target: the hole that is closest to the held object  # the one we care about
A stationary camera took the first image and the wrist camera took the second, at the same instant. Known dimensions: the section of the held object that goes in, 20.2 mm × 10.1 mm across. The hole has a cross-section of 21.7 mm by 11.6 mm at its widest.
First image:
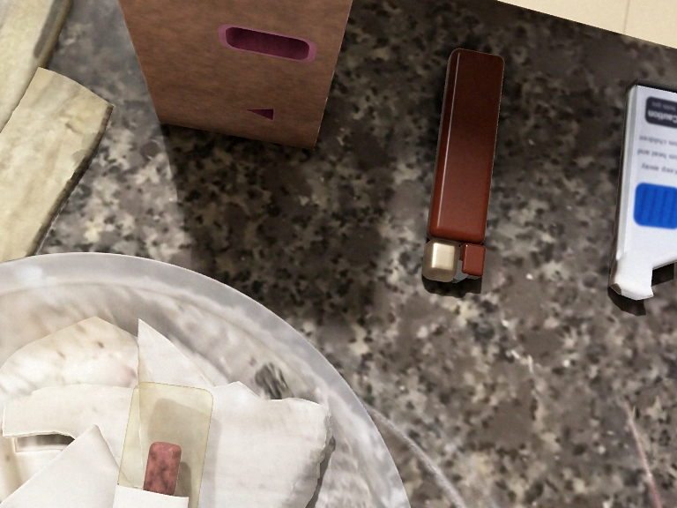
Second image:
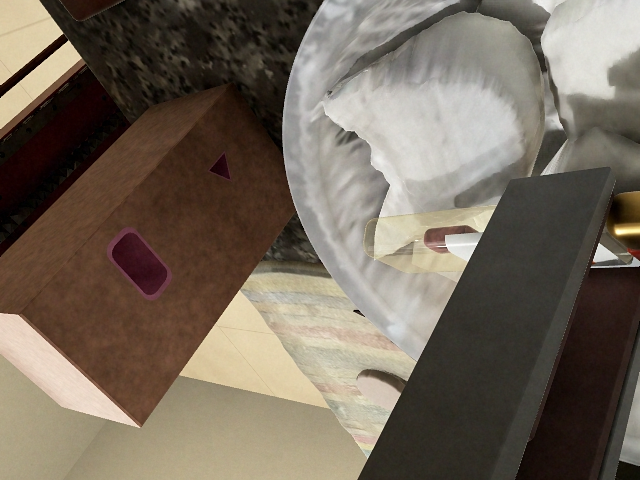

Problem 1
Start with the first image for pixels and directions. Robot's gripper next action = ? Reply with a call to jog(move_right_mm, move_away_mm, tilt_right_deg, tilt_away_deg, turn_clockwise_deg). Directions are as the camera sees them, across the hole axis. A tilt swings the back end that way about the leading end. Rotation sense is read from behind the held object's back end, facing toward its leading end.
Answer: jog(7.2, -13.3, -2, -1, 28)

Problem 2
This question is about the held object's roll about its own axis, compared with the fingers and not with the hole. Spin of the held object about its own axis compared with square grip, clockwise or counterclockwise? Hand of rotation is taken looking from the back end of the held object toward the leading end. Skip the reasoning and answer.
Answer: counterclockwise

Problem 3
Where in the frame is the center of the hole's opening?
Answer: (267, 44)

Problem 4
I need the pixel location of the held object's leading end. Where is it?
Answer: (174, 385)

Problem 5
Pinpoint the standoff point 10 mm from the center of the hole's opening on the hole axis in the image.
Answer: (261, 79)

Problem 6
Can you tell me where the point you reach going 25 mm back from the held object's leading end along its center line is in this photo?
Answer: (158, 488)

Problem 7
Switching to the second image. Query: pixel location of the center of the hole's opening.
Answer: (140, 264)

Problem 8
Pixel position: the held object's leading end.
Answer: (384, 246)

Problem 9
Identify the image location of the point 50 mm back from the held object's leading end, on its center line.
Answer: (575, 232)

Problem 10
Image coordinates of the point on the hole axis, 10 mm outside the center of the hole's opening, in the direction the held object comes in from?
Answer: (158, 263)

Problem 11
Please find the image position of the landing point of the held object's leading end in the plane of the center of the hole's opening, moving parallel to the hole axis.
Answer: (178, 253)

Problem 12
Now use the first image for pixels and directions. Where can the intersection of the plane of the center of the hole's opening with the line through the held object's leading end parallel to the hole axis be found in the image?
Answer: (236, 59)

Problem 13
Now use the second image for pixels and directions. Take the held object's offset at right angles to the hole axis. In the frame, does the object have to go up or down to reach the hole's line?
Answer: It has to go down in the frame.

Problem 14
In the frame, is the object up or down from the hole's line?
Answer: It's up from the line in the frame.
